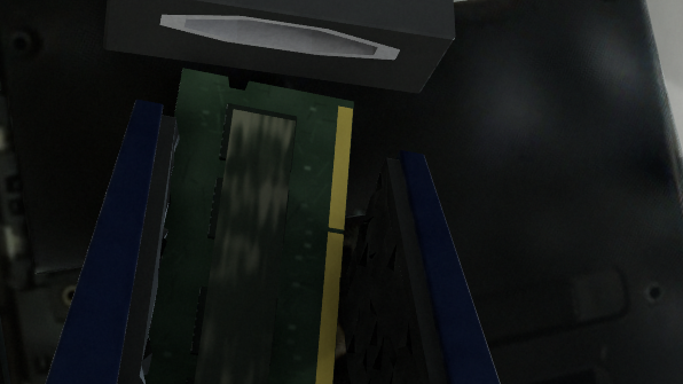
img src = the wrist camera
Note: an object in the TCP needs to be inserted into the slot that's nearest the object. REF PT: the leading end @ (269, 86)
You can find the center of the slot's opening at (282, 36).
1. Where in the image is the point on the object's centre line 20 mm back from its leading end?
(255, 193)
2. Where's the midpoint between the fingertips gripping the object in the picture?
(263, 207)
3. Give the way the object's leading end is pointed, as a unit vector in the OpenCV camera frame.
[0.07, -0.86, 0.50]
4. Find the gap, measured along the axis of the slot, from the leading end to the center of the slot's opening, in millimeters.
8.9
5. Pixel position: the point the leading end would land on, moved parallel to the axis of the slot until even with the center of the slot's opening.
(271, 41)
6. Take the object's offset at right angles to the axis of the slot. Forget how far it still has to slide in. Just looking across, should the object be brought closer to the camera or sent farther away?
closer
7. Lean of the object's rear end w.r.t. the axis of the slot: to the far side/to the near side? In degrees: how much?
1° to the near side
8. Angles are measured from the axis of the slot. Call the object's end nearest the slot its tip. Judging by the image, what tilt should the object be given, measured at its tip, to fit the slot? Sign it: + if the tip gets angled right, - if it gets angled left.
-4°
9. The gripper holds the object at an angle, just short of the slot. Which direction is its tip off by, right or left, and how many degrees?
Right, 4 degrees
